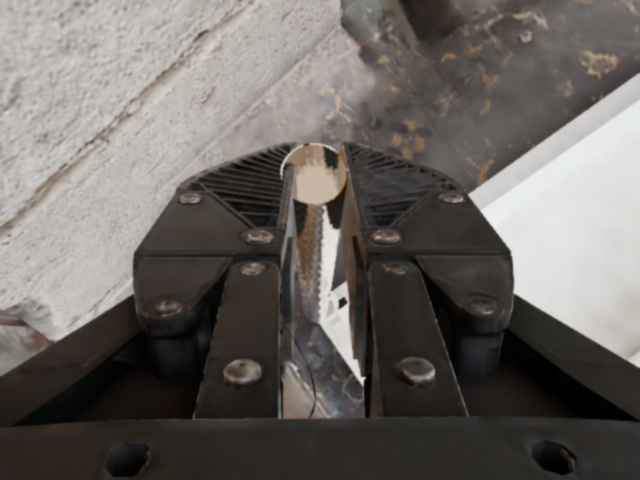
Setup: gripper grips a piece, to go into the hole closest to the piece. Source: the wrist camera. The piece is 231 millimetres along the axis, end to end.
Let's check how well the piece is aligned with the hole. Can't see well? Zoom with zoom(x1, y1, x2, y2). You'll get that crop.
zoom(270, 250, 370, 350)
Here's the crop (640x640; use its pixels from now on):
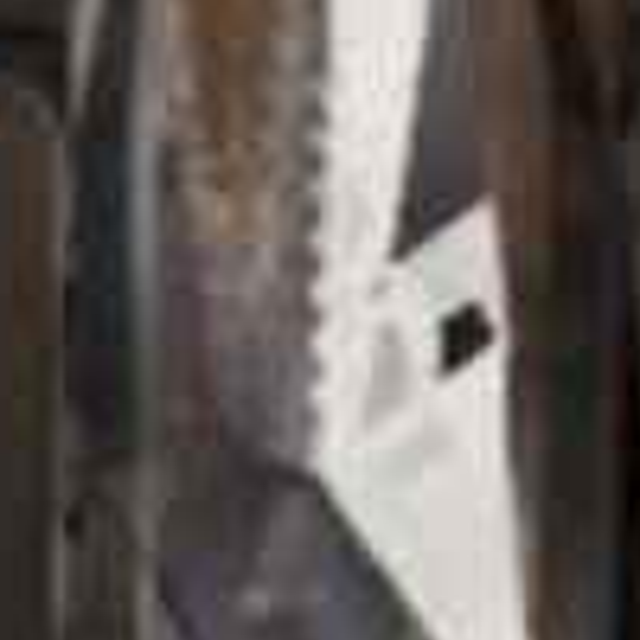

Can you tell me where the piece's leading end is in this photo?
(292, 385)

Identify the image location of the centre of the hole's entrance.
(341, 350)

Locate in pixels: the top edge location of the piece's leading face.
(292, 309)

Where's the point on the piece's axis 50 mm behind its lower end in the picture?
(292, 308)

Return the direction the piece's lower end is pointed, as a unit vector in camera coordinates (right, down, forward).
[-0.01, 0.26, 0.96]

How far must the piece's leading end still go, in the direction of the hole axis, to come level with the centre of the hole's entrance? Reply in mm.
Hard to tell when looking along the axis: about 0 to 23 mm. A look from the side would help.

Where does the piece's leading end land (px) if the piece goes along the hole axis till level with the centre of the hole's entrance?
(293, 388)

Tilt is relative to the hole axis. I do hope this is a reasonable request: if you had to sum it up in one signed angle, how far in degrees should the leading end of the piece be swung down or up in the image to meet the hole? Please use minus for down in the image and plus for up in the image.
+4°

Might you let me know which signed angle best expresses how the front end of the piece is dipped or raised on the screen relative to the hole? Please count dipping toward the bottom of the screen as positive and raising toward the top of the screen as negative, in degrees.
+4°

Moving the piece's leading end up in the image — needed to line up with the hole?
yes

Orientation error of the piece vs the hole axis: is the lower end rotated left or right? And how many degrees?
0°
